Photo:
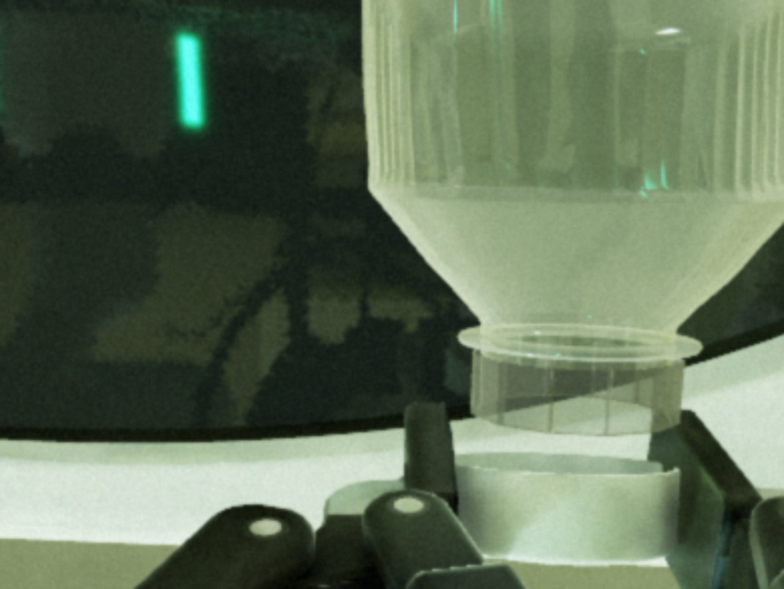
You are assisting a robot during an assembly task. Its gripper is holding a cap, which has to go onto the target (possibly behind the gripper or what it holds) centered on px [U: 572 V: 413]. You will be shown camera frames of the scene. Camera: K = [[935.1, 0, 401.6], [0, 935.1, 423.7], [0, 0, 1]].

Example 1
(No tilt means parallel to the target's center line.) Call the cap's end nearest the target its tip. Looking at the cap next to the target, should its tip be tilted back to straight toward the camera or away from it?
Its tip should be tilted back toward the camera.

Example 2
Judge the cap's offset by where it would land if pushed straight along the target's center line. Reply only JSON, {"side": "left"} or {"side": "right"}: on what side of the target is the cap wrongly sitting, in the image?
{"side": "left"}

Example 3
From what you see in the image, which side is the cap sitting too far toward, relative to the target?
The left

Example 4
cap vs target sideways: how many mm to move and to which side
2 mm, right
